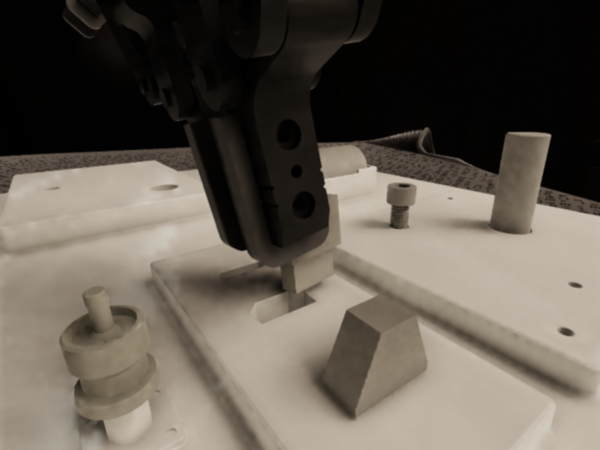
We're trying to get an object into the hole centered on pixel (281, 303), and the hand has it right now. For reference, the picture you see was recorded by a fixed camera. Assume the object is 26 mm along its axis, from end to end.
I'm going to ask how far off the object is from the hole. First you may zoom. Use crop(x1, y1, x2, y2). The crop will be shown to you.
crop(210, 180, 410, 380)
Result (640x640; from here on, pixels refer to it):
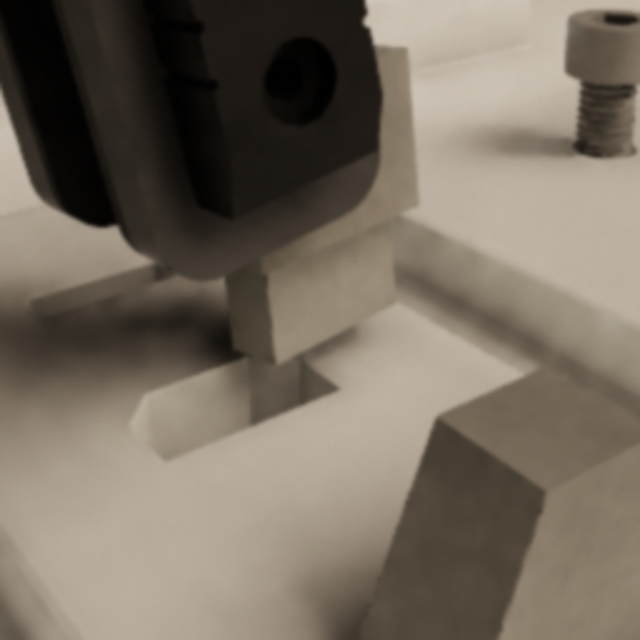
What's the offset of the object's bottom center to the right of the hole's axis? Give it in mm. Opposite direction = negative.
+8.0
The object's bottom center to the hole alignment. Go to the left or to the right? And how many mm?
Left, 8.0 mm
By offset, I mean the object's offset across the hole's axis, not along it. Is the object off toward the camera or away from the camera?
away from the camera
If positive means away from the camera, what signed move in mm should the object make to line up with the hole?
-8.1 mm
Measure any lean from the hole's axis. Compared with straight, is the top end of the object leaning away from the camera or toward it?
Away
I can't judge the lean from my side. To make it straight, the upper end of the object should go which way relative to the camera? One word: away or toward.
toward
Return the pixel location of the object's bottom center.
[309, 322]
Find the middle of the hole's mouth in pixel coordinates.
[226, 397]
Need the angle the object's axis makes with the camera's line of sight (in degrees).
66°
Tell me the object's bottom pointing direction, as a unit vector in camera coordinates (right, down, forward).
[0.10, 0.96, 0.26]
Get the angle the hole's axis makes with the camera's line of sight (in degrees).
58°
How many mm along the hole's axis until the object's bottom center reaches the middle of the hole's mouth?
3.1 mm
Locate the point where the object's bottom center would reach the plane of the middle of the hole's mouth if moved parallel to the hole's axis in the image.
[310, 350]
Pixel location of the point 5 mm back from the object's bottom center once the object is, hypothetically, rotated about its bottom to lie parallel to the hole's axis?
[309, 276]
